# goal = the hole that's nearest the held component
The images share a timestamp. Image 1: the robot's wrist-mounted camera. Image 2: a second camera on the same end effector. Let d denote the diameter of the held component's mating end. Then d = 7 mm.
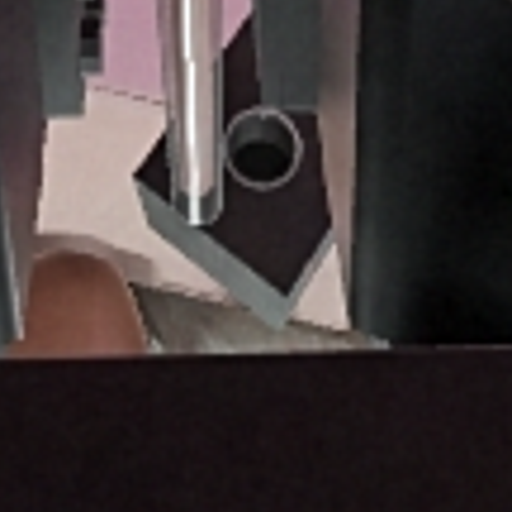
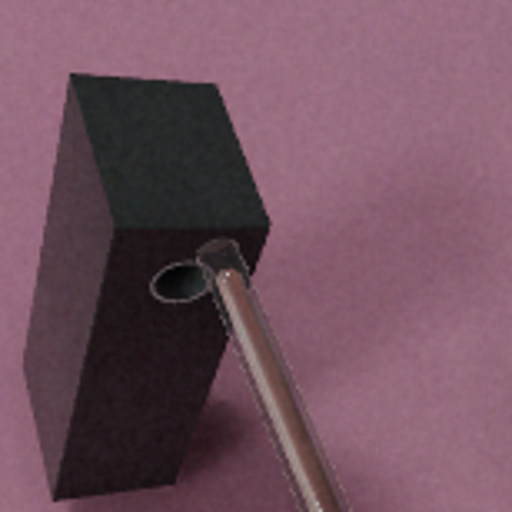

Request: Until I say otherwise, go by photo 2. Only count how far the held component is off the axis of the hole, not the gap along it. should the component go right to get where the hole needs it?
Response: no
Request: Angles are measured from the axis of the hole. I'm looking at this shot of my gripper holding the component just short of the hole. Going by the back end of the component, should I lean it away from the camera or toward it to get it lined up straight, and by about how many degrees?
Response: Toward the camera, 17°
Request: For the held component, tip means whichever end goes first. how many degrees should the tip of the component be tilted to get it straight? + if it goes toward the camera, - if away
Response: -17°
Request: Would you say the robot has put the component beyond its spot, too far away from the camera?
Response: No
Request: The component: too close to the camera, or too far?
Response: Too close
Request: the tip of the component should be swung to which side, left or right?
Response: right
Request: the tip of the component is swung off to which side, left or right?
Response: left
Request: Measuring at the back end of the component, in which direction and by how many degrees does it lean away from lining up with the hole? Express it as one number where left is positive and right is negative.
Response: -4°
